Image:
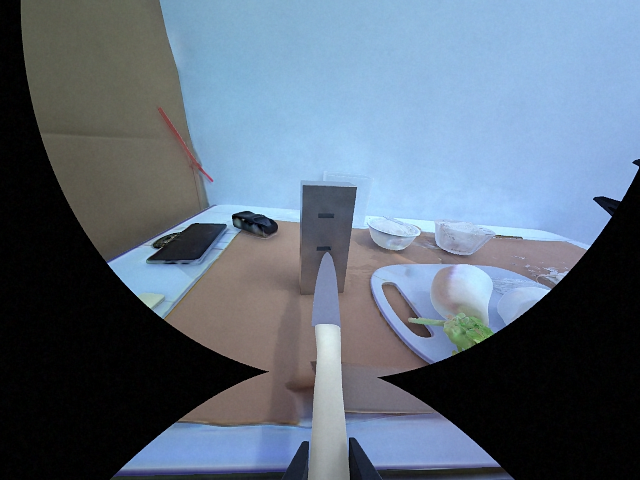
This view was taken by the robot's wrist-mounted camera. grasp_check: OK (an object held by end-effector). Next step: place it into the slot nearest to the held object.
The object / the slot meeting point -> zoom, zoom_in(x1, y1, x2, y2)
zoom_in(280, 190, 380, 290)
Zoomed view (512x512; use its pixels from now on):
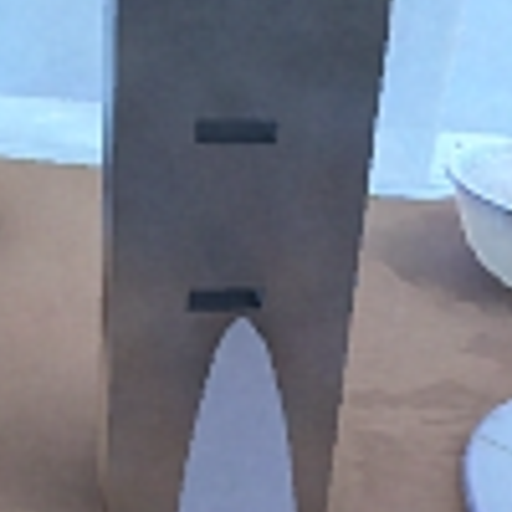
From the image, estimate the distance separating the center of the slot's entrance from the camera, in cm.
23.8 cm
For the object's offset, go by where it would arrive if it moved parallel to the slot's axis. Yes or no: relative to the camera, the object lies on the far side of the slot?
Yes
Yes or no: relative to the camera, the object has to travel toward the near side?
Yes
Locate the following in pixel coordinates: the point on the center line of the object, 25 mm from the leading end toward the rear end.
[241, 384]
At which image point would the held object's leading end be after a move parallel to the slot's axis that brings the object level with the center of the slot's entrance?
[238, 309]
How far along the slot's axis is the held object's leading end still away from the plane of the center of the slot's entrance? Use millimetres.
Hard to tell from this far: probably 0 to 13 mm. A closer look would help.
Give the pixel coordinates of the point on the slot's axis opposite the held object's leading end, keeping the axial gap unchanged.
[229, 309]
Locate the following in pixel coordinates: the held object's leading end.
[242, 319]
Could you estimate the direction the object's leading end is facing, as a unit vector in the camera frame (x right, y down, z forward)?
[0.04, -0.51, 0.86]
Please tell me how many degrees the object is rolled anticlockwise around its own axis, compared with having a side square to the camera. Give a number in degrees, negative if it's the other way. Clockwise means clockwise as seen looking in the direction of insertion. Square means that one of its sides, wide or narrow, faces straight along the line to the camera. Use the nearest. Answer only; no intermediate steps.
-7
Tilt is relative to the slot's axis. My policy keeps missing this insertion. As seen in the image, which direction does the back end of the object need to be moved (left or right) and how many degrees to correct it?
Right, 12 degrees
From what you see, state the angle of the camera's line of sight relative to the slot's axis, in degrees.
29
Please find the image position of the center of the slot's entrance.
[225, 300]
